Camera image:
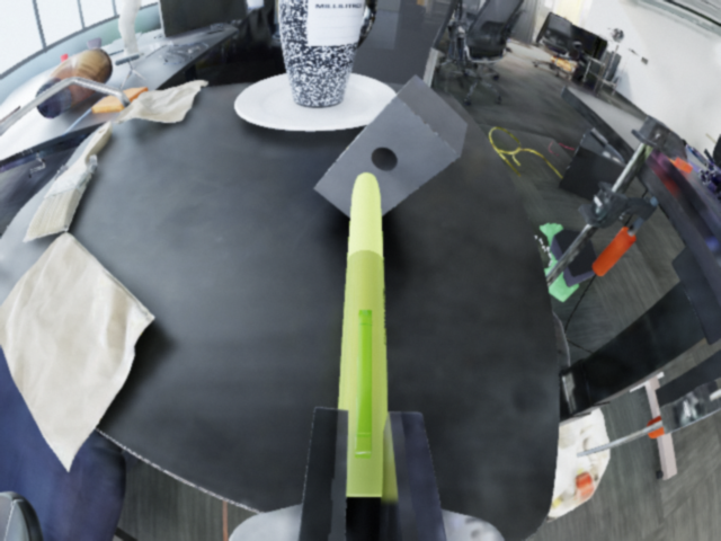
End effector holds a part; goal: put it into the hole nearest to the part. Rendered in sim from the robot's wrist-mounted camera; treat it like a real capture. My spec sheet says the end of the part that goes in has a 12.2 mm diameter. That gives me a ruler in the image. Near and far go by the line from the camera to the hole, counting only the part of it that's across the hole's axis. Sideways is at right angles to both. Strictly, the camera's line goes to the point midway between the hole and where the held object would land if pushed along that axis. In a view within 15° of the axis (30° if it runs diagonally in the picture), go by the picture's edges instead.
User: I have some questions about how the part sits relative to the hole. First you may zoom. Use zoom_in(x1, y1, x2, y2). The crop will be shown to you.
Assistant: zoom_in(280, 110, 420, 250)
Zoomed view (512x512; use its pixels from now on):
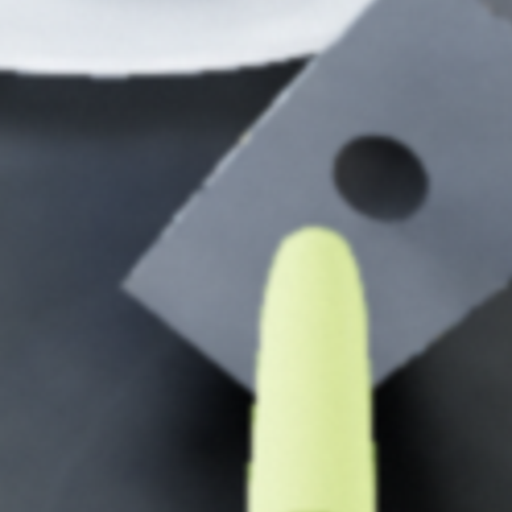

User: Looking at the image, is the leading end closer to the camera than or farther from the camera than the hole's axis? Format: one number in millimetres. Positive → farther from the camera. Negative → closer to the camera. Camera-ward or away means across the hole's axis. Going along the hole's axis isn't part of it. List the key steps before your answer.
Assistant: Leading end at [314, 254], hole at [380, 179]
Gap along the axis ≈ 28.2 mm
Pushed straight in, it lands at [380, 153]
Its miss has a component of 22.0 px closer to the camera
Scale that way ≈ 5.67 px/mm
Offset = 22.0 / 5.67 = 3.9 mm
=> -3.9

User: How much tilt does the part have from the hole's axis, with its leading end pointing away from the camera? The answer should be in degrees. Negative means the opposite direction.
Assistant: 9

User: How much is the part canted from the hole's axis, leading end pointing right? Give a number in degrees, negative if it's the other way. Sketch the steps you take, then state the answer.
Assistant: Leading end at [314, 254]
30 mm back along its center line: [312, 409]
If it were straight, that would be at [221, 402]
The difference has a component of 80.5 px right
At about 9.35 px/mm, that's 80.5 / 9.35 = 8.6 mm
Its rear end leans asin(8.6 / 30) = 17° that way, so its leading end points left
=> -17
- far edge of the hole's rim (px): [358, 212]
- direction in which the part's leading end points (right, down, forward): [0.02, -0.76, 0.65]
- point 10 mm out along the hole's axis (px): [359, 212]
